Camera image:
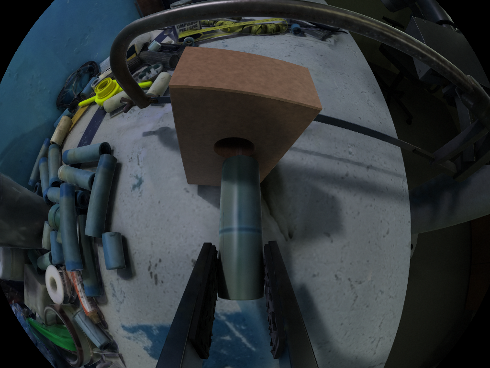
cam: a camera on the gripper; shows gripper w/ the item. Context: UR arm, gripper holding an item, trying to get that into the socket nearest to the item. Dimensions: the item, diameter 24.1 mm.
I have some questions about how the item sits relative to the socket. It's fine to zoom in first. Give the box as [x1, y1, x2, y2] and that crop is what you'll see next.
[140, 110, 370, 340]
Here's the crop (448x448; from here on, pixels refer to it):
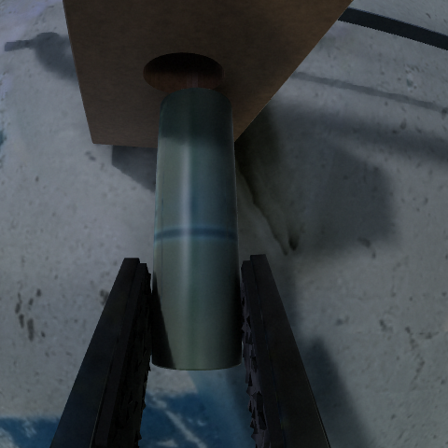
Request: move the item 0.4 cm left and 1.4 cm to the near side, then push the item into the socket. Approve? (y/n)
No. Swing the item's rear end 8° to the far side, pivoting on its leading end. Then make that move, and slide it straight in.
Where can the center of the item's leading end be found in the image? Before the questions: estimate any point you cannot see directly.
(195,107)
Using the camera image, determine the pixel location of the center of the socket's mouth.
(183,75)
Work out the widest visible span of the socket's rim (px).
82 px
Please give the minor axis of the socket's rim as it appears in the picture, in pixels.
42 px
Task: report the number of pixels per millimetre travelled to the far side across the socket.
1.6
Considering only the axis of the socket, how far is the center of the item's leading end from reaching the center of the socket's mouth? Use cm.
0.4 cm
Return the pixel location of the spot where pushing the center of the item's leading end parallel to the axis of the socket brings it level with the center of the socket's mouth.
(196,96)
